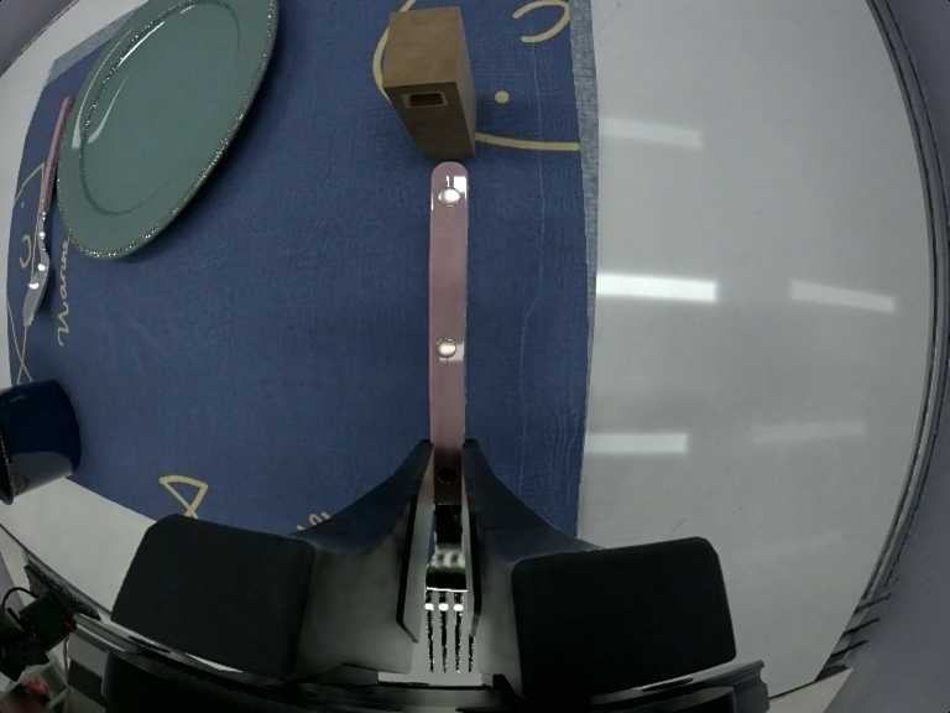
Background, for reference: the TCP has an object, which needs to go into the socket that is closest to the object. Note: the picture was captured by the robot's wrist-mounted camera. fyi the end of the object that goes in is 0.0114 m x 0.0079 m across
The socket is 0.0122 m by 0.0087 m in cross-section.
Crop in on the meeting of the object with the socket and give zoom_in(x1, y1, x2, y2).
zoom_in(310, 20, 560, 270)
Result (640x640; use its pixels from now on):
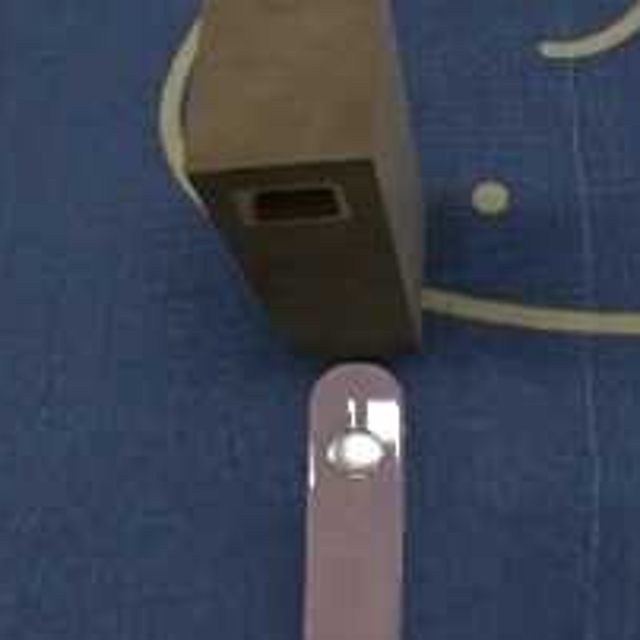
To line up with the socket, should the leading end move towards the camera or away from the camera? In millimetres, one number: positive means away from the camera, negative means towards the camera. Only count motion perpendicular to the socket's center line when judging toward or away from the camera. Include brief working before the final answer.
Leading end at [359, 368], socket at [291, 205]
Gap along the axis ≈ 25.3 mm
Pushed straight in, it lands at [365, 195]
Its miss has a component of 11.8 px towards the camera
Scale that way ≈ 3.58 px/mm
Offset = 11.8 / 3.58 = 3.3 mm
=> 3.3
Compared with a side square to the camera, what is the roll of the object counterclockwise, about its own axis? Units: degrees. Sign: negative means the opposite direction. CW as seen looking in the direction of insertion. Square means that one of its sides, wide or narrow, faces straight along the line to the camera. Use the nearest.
3
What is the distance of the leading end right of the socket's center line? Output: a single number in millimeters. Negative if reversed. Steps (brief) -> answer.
Leading end at [359, 368], socket at [291, 205]
Gap along the axis ≈ 25.3 mm
Pushed straight in, it lands at [365, 195]
Its miss has a component of 73.1 px right
Scale that way ≈ 7.72 px/mm
Offset = 73.1 / 7.72 = 9.5 mm
=> 9.5
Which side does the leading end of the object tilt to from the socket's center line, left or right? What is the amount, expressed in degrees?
Left, 1°
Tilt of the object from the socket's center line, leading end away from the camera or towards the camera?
Towards
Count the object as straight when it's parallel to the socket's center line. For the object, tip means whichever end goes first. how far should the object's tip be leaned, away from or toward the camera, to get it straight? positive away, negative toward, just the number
+7°
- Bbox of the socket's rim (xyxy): [238, 186, 342, 223]
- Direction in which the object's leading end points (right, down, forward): [0.02, -0.97, -0.23]
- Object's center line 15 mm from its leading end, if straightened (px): [355, 483]
